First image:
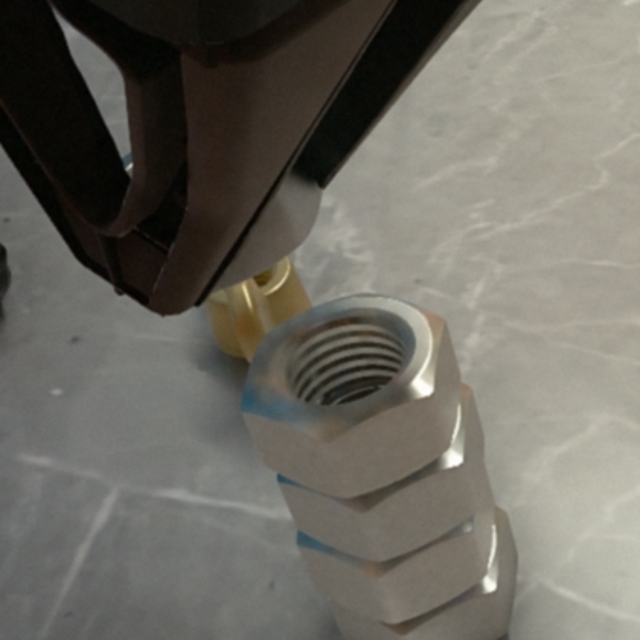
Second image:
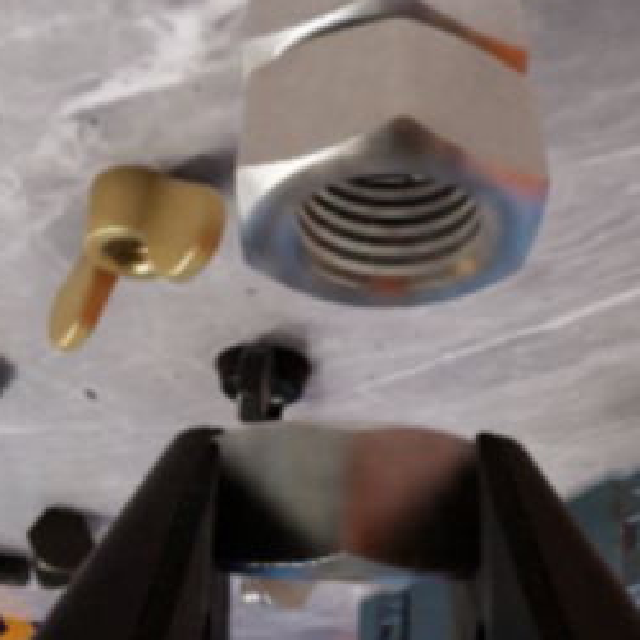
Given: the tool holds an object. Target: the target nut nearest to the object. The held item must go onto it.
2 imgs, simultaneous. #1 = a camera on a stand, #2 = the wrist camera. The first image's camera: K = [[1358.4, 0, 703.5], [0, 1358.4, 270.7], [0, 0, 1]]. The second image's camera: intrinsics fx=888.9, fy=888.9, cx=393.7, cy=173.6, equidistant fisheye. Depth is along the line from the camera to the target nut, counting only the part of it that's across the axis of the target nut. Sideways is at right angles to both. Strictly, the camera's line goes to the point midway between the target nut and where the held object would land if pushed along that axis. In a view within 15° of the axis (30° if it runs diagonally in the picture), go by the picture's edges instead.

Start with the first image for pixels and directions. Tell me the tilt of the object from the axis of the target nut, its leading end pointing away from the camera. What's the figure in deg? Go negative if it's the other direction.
-8

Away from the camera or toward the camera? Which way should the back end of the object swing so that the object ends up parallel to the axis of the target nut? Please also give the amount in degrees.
Toward, 8 degrees

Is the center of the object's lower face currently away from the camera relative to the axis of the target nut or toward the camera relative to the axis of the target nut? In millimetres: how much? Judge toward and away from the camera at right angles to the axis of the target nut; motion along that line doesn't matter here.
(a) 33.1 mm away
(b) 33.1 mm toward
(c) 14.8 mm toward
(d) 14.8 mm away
d

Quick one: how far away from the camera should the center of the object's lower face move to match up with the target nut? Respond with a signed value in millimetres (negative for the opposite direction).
-14.8

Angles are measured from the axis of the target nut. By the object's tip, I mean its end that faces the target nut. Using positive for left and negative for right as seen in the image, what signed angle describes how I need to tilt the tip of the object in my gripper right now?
5°

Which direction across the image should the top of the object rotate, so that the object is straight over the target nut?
Right
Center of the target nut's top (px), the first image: [344, 354]
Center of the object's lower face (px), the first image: [227, 243]
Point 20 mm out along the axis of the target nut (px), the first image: [301, 224]
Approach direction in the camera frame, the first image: [0.07, 0.77, 0.64]
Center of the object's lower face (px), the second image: [348, 445]
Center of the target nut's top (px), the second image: [386, 240]
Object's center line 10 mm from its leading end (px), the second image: [345, 558]
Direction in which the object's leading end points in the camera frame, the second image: [0.02, -0.88, 0.47]
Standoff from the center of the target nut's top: 10.5 mm
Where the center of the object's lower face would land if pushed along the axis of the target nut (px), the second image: [350, 339]
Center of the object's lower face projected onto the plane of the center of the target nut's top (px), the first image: [252, 307]

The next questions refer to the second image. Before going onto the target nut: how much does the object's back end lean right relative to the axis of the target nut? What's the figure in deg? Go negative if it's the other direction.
-1
